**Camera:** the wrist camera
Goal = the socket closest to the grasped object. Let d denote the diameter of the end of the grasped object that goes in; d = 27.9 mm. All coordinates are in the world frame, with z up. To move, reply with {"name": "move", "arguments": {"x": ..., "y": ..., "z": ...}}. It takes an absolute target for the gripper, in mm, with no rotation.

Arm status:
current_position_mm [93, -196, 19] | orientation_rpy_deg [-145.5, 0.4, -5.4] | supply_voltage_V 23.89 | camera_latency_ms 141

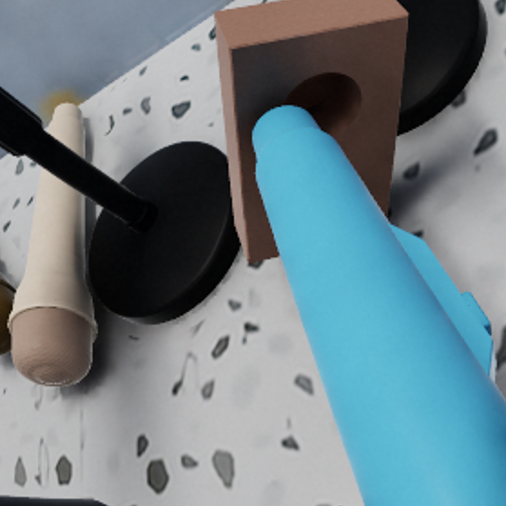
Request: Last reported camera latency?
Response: 141 ms
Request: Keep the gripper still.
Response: {"name": "move", "arguments": {"x": 93, "y": -196, "z": 19}}
